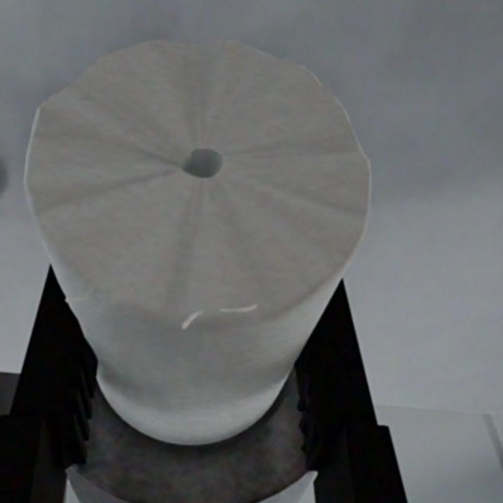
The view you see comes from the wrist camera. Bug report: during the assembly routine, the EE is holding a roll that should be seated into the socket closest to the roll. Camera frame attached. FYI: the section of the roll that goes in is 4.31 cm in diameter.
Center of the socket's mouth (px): [191, 347]
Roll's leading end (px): [190, 347]
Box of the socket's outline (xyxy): [88, 264, 295, 448]
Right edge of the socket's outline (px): [295, 351]
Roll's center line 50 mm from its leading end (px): [197, 232]
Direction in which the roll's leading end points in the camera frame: [-0.01, 0.42, 0.91]
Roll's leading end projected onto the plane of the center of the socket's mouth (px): [190, 356]

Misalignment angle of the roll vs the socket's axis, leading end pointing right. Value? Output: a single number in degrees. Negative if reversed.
-1

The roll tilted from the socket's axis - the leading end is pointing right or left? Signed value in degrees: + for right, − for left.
-1

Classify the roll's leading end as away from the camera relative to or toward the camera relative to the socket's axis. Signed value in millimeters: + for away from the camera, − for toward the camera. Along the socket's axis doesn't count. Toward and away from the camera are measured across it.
-2.3

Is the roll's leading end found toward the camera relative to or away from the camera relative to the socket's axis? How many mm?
Toward, 2.3 mm

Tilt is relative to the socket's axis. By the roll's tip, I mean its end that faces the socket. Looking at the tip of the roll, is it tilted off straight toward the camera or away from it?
Away
